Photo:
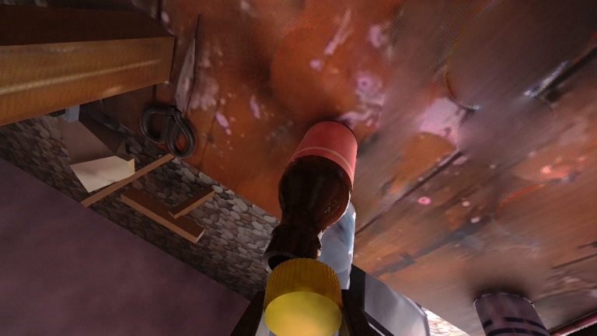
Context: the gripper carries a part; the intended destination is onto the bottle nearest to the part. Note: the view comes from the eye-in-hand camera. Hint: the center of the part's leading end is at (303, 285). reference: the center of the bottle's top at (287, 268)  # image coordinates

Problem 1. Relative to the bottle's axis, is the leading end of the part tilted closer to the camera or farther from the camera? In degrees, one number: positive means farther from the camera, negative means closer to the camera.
+14

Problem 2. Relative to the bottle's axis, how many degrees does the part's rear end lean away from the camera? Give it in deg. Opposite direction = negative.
-14

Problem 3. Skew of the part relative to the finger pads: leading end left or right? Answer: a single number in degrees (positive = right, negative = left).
0

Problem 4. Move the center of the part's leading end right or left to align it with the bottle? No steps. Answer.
left

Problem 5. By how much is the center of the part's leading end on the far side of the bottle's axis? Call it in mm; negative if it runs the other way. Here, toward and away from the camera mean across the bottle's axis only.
-2

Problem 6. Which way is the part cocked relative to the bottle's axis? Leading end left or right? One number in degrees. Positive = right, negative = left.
-12

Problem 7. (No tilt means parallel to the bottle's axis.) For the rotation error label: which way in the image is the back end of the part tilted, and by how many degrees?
Right, 12°

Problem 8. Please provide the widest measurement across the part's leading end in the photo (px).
72 px

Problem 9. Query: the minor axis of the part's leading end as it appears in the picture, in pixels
52 px

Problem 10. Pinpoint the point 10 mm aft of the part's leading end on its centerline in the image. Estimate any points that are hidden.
(303, 308)

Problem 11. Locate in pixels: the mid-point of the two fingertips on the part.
(303, 298)

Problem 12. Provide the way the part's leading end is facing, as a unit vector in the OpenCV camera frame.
[0.03, -0.38, 0.93]

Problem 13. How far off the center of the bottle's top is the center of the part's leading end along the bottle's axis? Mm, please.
5 mm

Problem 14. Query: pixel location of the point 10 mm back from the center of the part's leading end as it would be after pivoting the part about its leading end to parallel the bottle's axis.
(296, 310)

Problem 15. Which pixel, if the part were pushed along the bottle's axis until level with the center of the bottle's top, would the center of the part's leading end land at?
(306, 273)

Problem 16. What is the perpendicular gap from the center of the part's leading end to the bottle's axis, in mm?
9 mm
